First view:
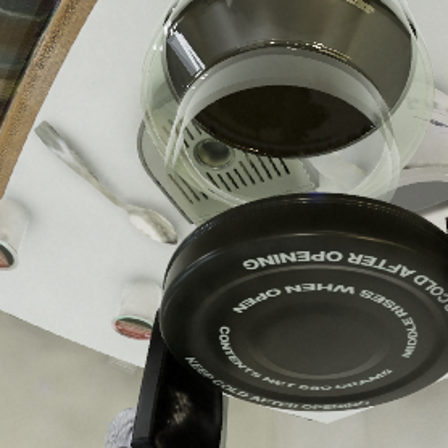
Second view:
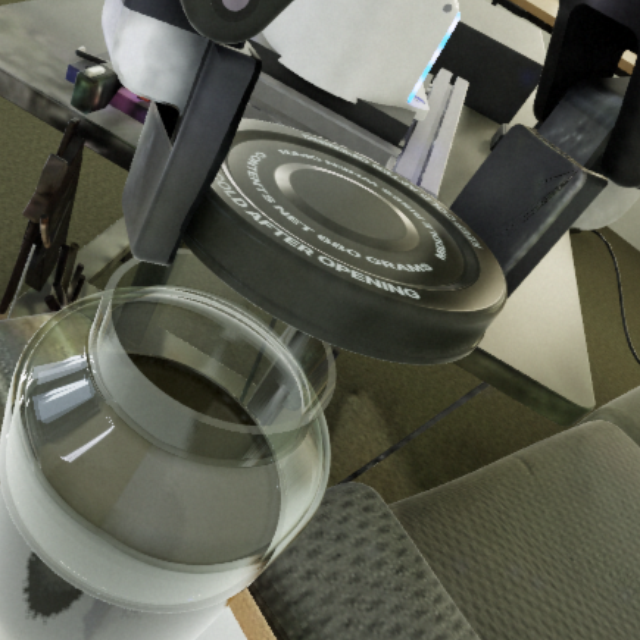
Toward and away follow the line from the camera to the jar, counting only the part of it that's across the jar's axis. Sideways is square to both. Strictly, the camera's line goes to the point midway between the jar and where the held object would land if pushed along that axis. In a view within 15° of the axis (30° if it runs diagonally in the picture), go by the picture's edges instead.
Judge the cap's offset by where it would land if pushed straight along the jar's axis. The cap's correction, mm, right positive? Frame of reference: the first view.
-8.8 mm

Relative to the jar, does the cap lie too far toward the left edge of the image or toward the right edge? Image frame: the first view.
It lies too far toward the right edge.

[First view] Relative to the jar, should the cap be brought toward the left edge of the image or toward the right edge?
It should be brought toward the left edge.

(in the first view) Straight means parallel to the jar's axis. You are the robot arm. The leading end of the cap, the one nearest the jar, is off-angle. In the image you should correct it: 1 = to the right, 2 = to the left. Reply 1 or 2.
2

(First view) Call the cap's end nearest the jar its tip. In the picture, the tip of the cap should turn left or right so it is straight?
left

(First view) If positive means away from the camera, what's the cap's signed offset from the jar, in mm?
+5.5 mm

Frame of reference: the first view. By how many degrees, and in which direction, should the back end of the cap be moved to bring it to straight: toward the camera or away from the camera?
5°, away from the camera
